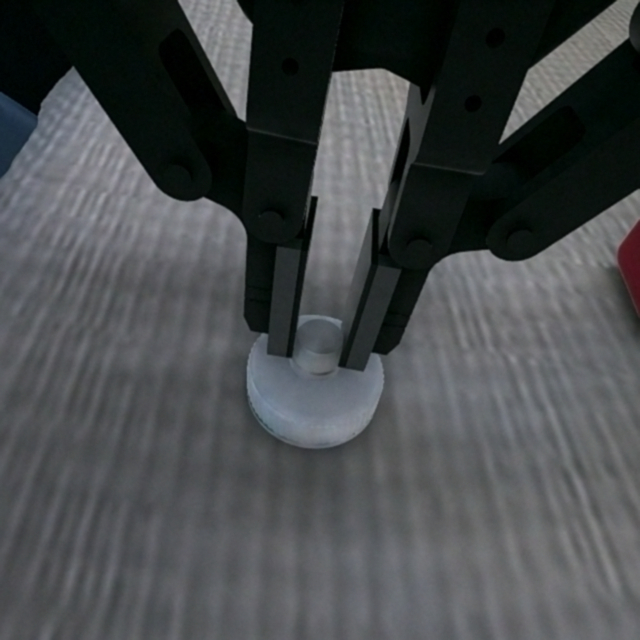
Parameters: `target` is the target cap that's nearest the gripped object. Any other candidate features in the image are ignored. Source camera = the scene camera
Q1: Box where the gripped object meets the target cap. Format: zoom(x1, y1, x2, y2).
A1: zoom(190, 220, 450, 480)
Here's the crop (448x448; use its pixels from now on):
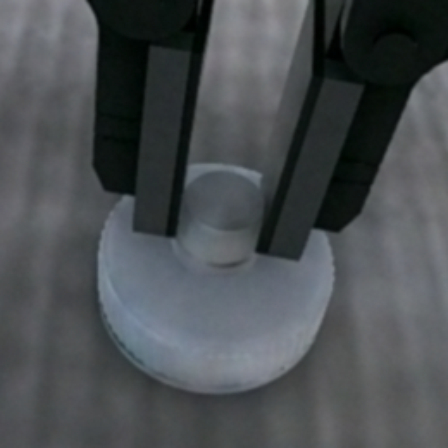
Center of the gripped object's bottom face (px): (215, 242)
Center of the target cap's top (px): (218, 247)
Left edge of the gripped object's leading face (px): (172, 233)
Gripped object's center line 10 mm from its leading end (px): (224, 202)
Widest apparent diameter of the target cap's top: 232 px
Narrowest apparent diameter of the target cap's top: 188 px
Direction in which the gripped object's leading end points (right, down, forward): [-0.13, 0.66, 0.74]
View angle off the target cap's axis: 36°
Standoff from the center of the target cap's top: 1.2 mm
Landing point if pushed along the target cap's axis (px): (215, 246)

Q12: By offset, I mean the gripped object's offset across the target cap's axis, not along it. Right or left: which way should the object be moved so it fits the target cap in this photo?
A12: right

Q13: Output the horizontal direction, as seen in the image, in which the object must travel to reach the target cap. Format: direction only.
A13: right
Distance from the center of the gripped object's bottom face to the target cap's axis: 0.6 mm
